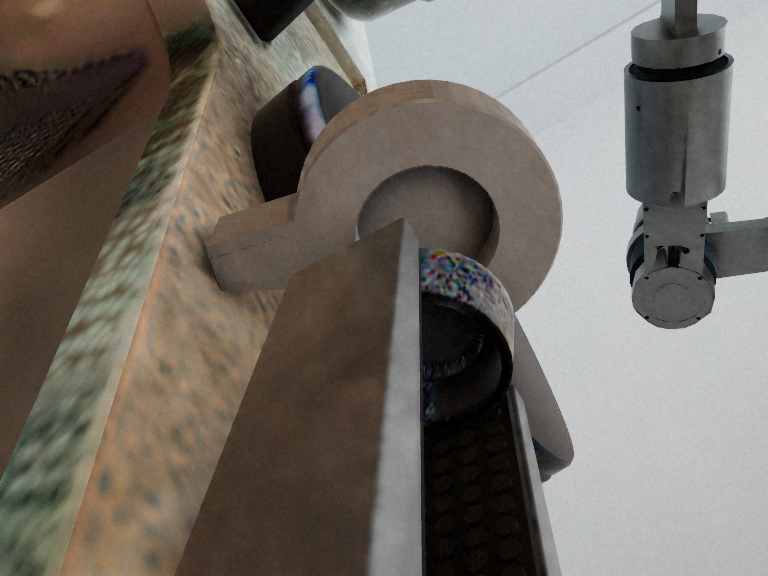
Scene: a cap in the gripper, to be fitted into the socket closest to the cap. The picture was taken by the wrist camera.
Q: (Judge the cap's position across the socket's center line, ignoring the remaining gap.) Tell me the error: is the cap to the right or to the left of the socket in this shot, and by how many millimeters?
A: To the left, 2 millimeters

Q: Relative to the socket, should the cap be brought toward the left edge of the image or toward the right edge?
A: It should be brought toward the right edge.

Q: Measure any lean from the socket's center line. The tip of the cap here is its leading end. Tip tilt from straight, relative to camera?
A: 5° toward the camera.

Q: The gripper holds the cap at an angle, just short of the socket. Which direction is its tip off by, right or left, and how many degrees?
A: Right, 11 degrees

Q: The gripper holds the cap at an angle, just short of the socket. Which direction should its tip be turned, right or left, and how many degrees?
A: Left, 11 degrees

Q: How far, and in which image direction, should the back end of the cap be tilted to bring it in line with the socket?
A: 11° to the right

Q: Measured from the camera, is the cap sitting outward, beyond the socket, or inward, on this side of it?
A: Outward

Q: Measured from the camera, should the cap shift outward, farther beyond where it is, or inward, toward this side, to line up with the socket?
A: Inward
